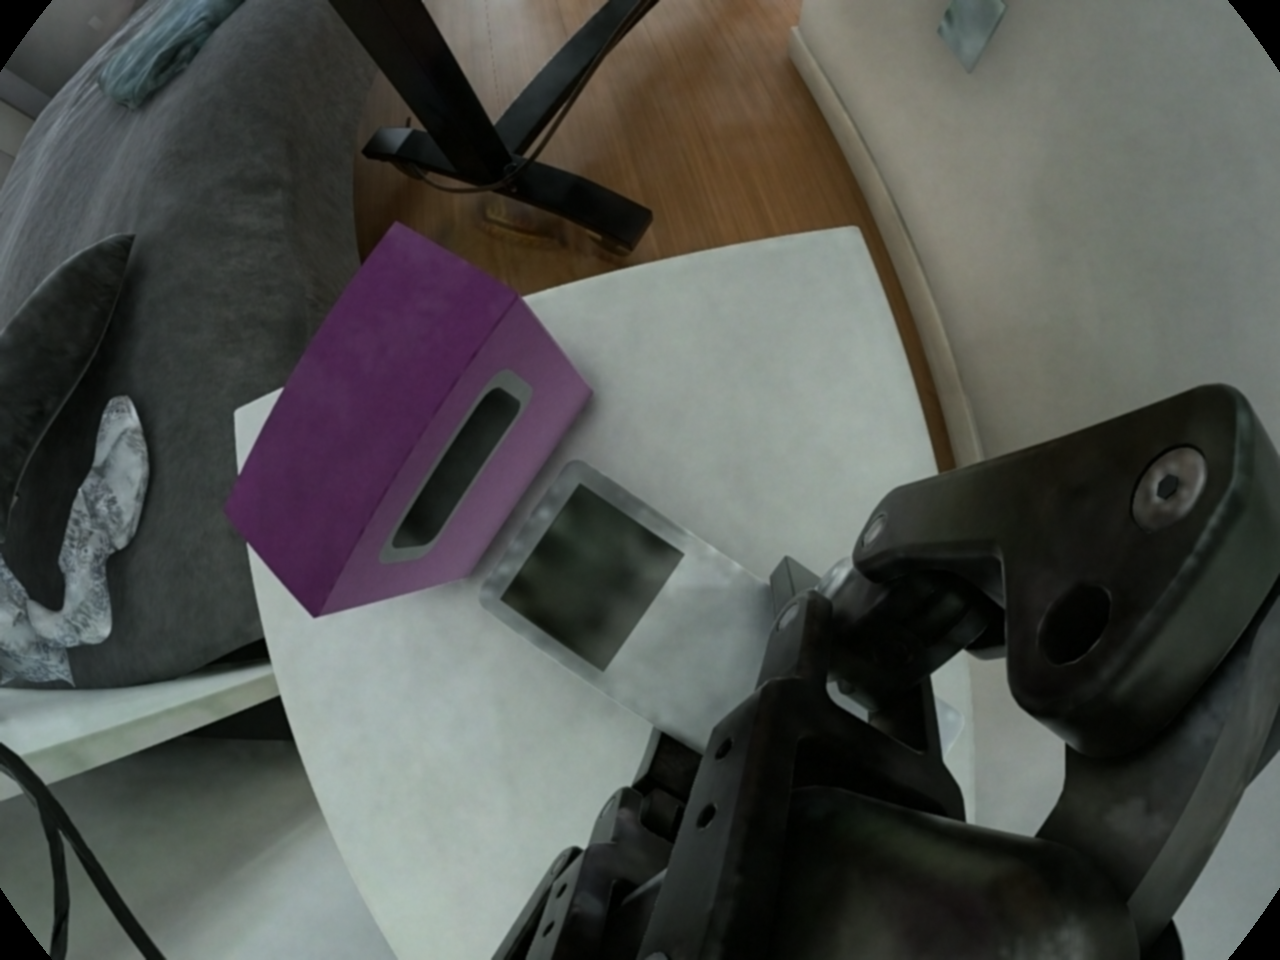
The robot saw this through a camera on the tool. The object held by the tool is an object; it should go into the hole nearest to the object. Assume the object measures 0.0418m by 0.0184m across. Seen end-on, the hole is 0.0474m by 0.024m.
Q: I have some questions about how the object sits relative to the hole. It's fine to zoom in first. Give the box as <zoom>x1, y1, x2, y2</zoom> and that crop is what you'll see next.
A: <zoom>340, 280, 850, 790</zoom>
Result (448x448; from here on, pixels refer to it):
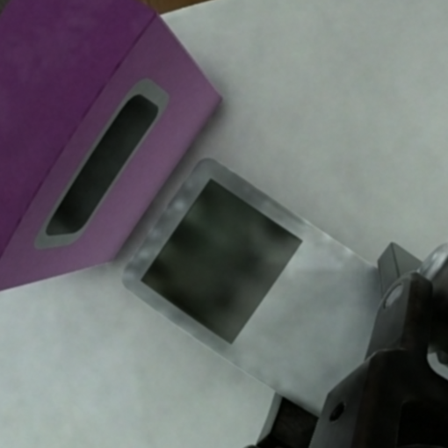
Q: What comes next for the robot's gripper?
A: Turn the object 7° counterclockwise, as seen from its rear end. Then guide it straight in.
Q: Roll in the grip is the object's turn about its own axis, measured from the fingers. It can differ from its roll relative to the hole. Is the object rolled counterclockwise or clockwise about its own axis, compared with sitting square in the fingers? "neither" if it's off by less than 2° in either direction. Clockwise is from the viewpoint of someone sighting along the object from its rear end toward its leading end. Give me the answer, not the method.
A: clockwise
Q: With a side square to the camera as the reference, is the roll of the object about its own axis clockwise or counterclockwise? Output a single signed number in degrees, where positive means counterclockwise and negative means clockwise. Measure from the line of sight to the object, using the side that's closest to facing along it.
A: 4
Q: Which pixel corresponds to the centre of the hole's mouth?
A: [103, 168]
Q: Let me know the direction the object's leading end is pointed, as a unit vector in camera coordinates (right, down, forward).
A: [-0.83, -0.56, 0.09]
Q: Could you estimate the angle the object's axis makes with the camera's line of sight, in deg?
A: 78°
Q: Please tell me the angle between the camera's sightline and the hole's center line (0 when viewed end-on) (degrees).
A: 67°
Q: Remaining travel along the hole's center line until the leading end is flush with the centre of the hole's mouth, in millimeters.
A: 23.2 mm
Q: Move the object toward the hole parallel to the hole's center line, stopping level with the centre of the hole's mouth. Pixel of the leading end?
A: [101, 169]
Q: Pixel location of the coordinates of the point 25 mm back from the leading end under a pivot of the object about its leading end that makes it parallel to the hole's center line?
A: [237, 273]
